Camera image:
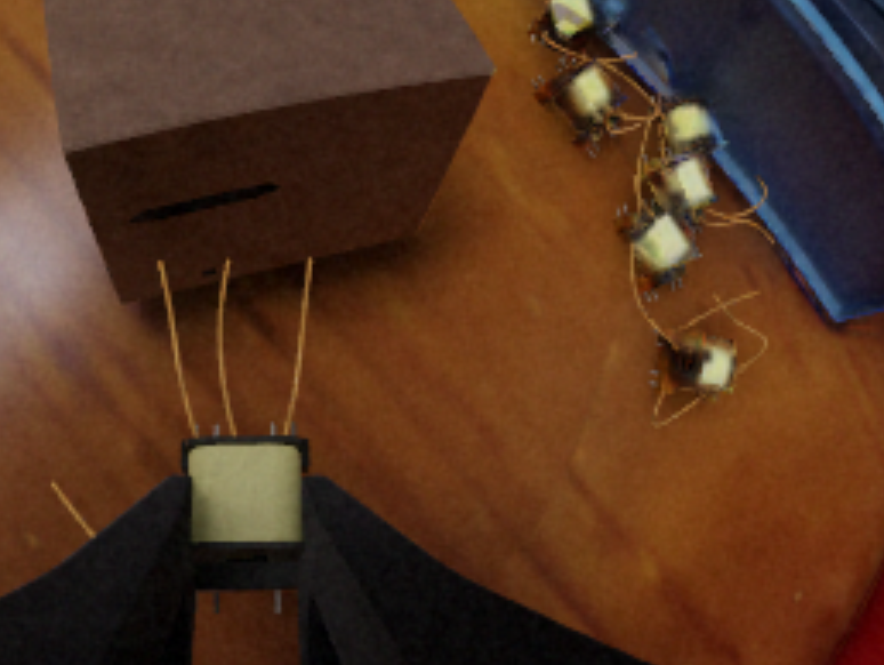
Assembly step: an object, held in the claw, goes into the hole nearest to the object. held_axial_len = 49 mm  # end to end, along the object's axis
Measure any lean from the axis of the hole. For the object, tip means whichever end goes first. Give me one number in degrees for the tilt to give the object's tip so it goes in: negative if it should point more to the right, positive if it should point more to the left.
+13.3°
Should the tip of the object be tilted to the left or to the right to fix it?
The tip should be tilted to the left.
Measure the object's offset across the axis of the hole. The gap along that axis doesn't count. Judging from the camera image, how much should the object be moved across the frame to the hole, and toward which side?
2 mm toward the left
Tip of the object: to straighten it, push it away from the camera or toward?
Toward
